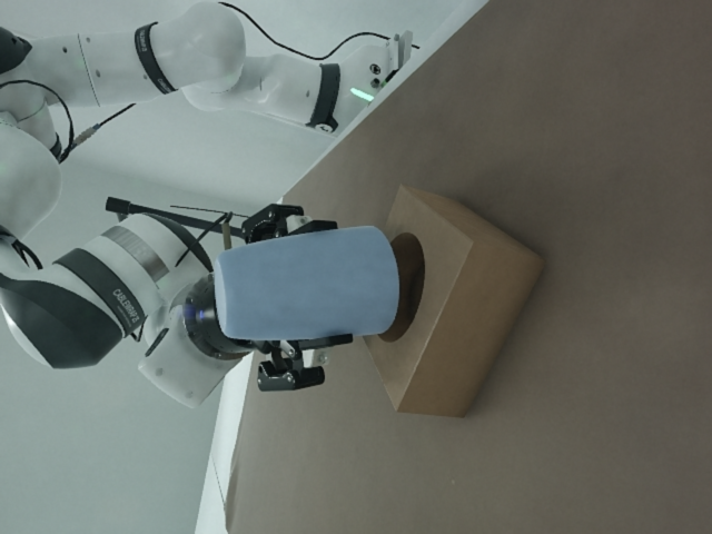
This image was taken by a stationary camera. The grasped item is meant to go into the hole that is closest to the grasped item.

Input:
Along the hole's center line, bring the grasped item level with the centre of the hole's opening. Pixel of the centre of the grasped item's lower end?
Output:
(397, 284)
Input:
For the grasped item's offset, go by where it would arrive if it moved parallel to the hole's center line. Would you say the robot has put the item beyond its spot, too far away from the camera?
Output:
No
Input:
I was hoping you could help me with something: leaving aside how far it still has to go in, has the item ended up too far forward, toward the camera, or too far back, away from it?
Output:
forward
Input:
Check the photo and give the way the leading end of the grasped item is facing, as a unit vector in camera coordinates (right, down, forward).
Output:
[0.90, -0.08, 0.42]
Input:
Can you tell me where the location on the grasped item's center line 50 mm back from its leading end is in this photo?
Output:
(307, 286)
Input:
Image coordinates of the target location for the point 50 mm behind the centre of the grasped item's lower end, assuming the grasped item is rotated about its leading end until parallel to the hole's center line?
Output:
(307, 266)
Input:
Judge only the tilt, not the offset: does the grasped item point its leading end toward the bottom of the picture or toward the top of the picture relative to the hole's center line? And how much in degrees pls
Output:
up, 16 deg
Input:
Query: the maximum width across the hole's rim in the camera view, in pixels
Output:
112 px
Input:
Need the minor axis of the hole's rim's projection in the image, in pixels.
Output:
50 px
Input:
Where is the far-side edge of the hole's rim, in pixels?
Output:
(373, 282)
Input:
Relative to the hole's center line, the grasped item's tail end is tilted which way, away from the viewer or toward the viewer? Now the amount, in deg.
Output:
toward, 5 deg
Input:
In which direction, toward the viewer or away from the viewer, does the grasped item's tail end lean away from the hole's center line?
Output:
toward
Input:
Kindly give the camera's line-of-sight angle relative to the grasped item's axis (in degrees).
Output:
63 deg
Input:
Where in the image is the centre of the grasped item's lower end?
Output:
(372, 279)
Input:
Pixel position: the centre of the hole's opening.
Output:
(395, 286)
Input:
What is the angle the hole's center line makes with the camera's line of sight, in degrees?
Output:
64 deg
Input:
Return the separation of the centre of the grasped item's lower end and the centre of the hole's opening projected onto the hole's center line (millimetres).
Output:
21.0 mm
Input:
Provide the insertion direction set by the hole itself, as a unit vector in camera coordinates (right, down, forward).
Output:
[0.92, 0.20, 0.35]
